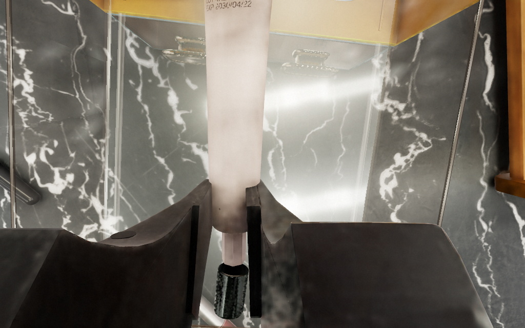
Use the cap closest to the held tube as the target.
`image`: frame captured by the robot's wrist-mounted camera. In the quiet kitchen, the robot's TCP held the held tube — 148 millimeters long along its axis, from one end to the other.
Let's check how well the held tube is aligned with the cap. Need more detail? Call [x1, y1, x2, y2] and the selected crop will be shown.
[180, 190, 300, 310]
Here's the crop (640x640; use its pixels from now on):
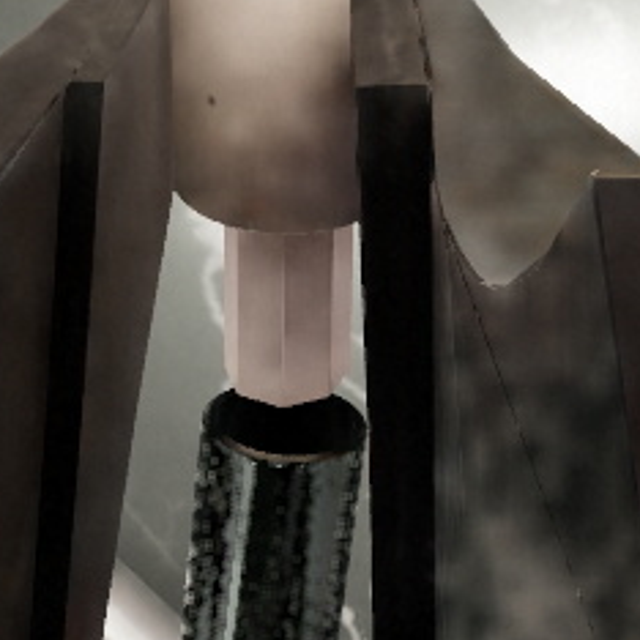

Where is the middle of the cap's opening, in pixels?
[285, 419]

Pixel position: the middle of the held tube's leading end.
[287, 367]

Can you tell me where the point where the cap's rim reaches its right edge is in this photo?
[355, 426]

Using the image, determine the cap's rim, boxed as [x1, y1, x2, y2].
[216, 386, 354, 455]

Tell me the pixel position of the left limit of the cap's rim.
[215, 413]

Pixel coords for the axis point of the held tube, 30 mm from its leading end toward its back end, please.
[290, 109]

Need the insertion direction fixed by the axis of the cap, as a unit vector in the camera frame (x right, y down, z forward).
[-0.12, 0.99, 0.11]

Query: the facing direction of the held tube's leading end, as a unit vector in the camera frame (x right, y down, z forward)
[-0.04, 0.95, 0.30]

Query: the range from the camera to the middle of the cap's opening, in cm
16.7 cm

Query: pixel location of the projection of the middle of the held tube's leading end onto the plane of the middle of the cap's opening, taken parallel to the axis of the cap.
[282, 412]

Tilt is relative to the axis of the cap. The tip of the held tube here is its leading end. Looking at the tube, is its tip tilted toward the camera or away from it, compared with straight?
away

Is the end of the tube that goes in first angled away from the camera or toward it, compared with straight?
away

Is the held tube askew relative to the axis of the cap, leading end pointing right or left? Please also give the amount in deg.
Right, 5°

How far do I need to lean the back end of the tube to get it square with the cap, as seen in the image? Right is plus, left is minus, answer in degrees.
5°

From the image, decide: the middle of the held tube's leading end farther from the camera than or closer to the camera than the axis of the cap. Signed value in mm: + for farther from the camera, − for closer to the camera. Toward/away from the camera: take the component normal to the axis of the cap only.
1.6

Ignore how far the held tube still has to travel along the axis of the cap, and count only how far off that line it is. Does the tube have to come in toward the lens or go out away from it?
in

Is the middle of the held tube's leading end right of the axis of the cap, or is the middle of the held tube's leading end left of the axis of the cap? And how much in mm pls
Left, 0.4 mm
